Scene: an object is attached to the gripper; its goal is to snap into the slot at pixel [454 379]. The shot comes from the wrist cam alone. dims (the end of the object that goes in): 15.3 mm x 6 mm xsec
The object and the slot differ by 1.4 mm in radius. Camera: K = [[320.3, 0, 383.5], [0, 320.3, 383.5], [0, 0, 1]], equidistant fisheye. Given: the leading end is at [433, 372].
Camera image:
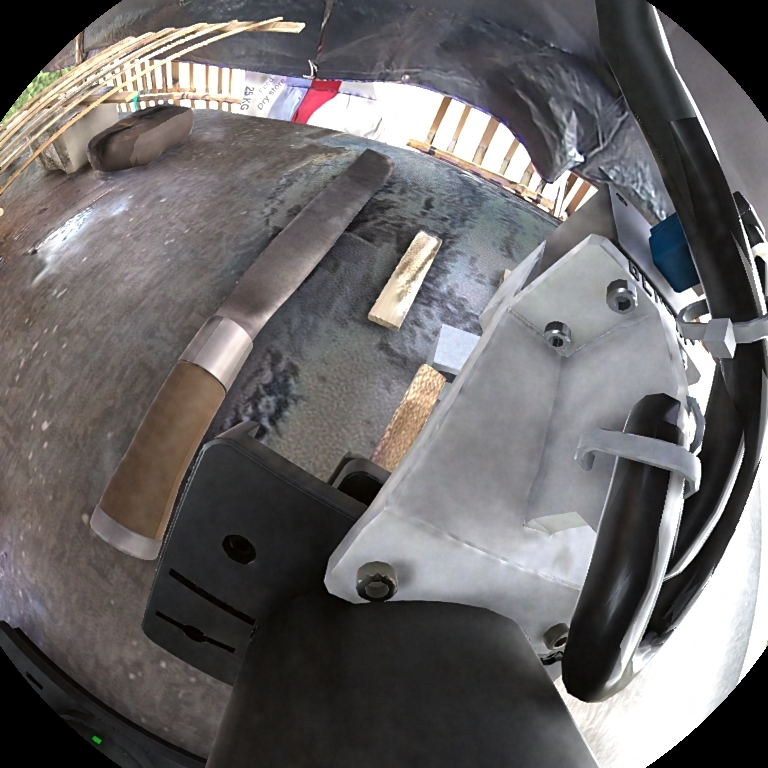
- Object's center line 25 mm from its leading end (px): [412, 412]
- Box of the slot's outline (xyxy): [437, 371, 470, 387]
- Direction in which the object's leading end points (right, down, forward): [0.47, -0.82, 0.32]
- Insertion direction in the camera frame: [0.28, -0.84, 0.47]
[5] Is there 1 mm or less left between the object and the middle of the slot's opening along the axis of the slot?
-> No
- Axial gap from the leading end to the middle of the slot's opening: 4.6 mm
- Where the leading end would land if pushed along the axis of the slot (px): [435, 365]
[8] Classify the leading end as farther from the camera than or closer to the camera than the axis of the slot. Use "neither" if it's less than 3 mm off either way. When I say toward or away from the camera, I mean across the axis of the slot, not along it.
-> Closer
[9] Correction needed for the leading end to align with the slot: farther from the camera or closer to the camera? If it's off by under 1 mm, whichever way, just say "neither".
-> Farther
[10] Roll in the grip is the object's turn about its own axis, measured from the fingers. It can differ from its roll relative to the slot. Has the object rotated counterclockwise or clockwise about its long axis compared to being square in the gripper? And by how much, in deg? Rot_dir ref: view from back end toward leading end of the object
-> 7° clockwise
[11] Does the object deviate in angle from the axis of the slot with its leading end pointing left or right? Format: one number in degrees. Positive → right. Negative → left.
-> 12
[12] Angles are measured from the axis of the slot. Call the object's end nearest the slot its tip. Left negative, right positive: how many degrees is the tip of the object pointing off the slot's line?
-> 12°
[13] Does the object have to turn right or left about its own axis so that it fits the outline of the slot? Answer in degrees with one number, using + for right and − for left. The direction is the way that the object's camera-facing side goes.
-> -19
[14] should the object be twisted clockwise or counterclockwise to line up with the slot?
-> counterclockwise
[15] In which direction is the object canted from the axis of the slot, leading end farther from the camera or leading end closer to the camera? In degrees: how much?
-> 7° closer
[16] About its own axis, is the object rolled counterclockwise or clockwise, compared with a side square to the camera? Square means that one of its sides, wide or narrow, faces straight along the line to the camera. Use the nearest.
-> Clockwise
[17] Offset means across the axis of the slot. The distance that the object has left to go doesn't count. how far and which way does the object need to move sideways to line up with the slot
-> 11.7 mm right
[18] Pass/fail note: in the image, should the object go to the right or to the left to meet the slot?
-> To the right
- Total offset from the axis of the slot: 15.3 mm
